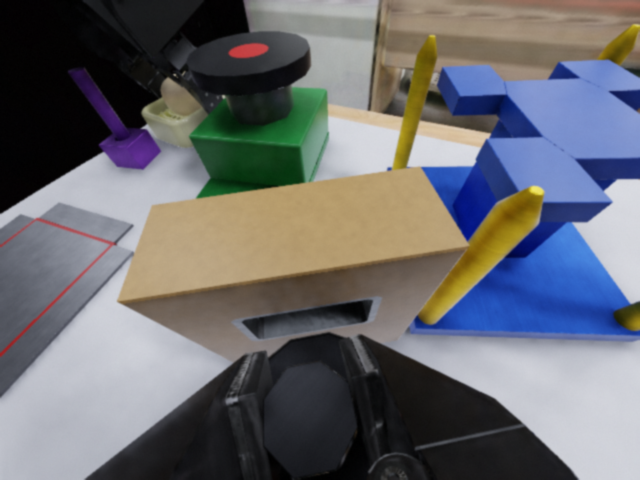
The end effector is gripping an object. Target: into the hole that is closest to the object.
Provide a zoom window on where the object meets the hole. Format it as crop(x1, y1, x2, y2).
crop(190, 230, 440, 480)
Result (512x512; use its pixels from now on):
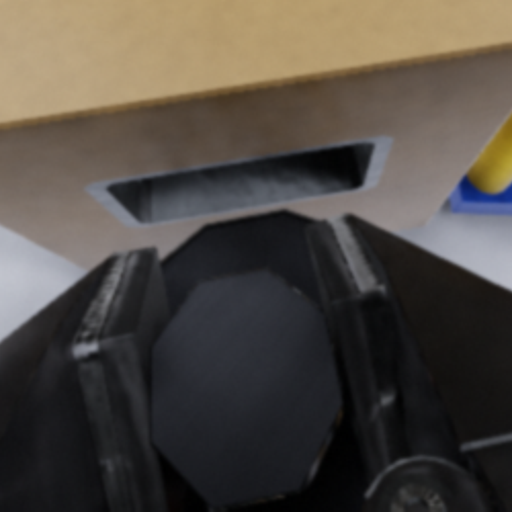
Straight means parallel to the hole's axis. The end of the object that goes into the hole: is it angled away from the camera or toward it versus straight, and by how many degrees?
Away from the camera, 6°
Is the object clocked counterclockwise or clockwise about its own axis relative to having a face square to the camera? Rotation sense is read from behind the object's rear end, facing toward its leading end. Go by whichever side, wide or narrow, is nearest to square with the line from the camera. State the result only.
Counterclockwise
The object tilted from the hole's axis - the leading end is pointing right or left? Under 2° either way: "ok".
ok
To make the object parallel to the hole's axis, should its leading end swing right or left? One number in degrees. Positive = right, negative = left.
1
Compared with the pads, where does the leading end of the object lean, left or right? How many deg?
0°
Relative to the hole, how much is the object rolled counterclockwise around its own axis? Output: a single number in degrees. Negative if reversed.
1
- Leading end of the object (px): (252, 239)
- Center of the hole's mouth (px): (247, 187)
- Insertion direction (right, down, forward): [-0.14, -0.80, 0.59]
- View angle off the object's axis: 71°
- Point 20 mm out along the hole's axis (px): (259, 285)
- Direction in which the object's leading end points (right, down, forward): [-0.15, -0.73, 0.67]
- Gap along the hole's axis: 11 mm
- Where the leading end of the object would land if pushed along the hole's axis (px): (246, 187)
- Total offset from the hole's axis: 0 mm
